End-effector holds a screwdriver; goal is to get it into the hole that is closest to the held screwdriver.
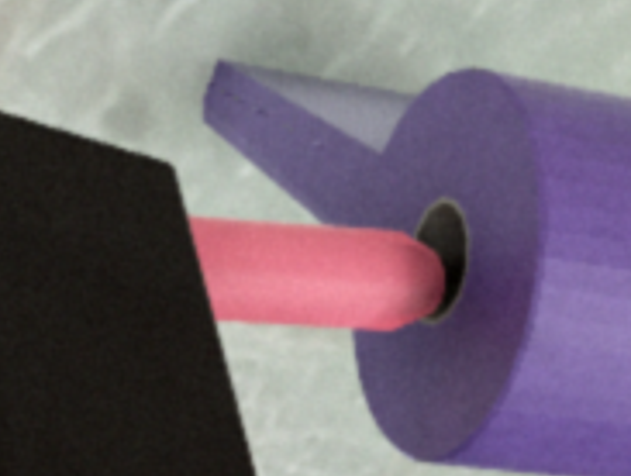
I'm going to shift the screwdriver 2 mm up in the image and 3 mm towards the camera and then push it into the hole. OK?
No. That move goes the wrong way. Tilt the screwdriver's tail end 2 deg up in the image and 16 deg away from the camera, pivoting on its leading end. Move the screwdriver 2 mm up in the image and 3 mm away from the camera. Then push it straight in.
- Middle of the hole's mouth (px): (437, 261)
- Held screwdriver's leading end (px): (421, 282)
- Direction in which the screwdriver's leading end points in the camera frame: [0.75, 0.14, 0.64]
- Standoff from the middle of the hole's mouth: 3 mm
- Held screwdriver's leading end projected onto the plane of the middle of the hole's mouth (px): (446, 286)
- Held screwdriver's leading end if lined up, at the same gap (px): (413, 257)
